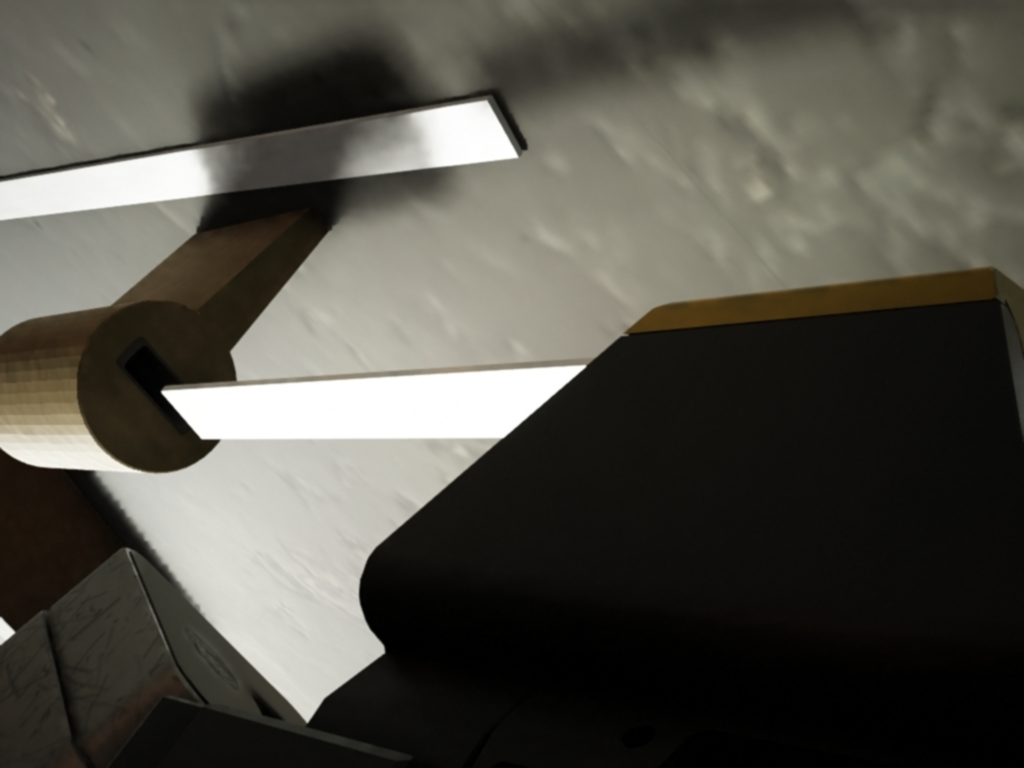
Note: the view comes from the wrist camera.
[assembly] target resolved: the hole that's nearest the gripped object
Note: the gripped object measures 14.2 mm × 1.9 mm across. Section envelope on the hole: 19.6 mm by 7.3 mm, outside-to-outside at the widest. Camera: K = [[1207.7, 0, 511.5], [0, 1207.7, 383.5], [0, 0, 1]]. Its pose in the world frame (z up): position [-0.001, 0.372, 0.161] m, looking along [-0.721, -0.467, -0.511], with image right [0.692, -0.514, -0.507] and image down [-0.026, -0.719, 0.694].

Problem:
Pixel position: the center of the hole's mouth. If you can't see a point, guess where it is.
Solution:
(162, 386)

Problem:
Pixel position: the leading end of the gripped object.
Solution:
(184, 412)

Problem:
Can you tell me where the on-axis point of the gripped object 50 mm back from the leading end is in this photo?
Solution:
(325, 407)

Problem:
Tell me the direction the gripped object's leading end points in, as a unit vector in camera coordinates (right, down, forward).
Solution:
[-0.70, 0.03, 0.71]

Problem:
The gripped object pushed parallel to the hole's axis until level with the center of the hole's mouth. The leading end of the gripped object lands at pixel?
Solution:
(138, 413)

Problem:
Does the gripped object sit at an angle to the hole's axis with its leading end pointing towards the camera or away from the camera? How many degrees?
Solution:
towards, 1 degree

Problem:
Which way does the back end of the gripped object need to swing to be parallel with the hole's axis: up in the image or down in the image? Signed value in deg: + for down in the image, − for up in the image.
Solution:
0

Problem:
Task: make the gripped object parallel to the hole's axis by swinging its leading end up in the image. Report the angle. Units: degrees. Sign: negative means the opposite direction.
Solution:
0

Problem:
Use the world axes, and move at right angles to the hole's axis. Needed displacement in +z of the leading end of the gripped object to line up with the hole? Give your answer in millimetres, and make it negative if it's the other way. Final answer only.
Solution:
-8.4

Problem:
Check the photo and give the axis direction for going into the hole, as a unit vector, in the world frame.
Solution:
[-1.00, 0.00, 0.00]

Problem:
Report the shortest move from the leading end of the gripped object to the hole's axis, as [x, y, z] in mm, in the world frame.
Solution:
[0.0, 0.2, -8.4]

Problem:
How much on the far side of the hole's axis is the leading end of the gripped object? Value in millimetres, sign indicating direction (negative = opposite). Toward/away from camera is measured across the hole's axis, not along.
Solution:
-6.0

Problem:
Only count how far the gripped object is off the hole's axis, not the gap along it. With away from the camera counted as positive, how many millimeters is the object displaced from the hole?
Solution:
-6.0 mm

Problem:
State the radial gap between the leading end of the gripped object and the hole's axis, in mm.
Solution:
8.4 mm
